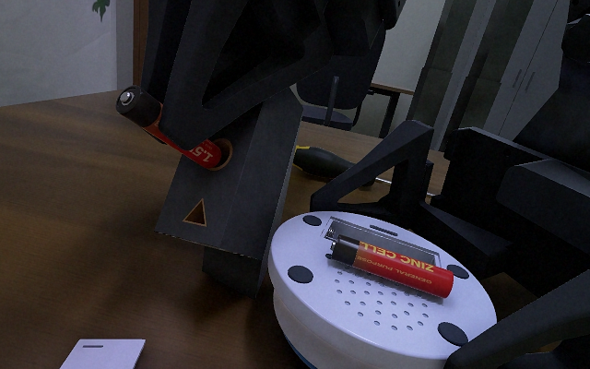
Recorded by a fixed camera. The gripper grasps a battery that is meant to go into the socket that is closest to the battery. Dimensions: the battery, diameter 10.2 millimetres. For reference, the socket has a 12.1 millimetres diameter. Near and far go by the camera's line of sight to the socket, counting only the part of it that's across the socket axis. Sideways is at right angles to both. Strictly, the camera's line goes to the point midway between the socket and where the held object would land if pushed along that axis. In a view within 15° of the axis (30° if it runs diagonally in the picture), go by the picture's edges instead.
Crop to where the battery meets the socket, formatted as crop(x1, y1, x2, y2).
crop(160, 90, 260, 190)
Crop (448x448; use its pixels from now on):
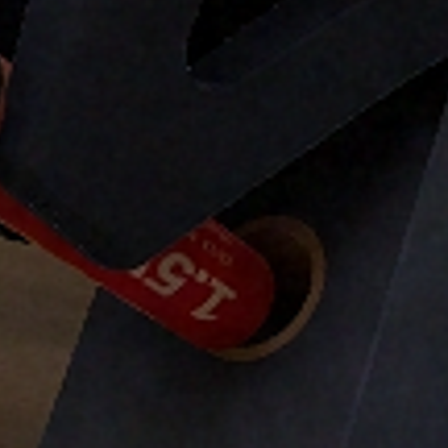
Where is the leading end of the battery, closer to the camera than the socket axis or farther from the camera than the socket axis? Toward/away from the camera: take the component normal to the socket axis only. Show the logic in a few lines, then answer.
Leading end at (230, 302), socket at (256, 287)
Gap along the axis ≈ 0.4 mm
Pushed straight in, it lands at (233, 304)
Its miss has a component of 8.9 px farther from the camera
Scale that way ≈ 8.0 px/mm
Offset = 8.9 / 8.0 = 1.1 mm
Answer: farther
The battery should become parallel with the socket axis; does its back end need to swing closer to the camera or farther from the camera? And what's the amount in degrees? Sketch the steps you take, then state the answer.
If it were straight, the battery would be seen about 44° from end-on
It's seen about 44° from end-on
Its back end leans 44 - 44 = 0°
Answer: 0°
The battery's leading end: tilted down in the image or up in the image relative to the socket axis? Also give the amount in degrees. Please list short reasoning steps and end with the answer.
Leading end at (230, 302)
10 mm back along its center line: (162, 254)
If it were straight, that would be at (161, 255)
The difference has a component of 1.3 px up in the image
At about 11.6 px/mm, that's 1.3 / 11.6 = 0.1 mm
Its back end leans asin(0.1 / 10) = 1° that way, so its leading end points down in the image
Answer: down, 1°
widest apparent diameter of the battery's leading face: 111 px
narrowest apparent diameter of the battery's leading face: 81 px
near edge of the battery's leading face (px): (264, 326)
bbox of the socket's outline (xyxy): [202, 228, 312, 347]
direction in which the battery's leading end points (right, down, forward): [0.37, 0.34, 0.86]
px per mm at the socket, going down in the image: 10.9
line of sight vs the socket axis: 44°
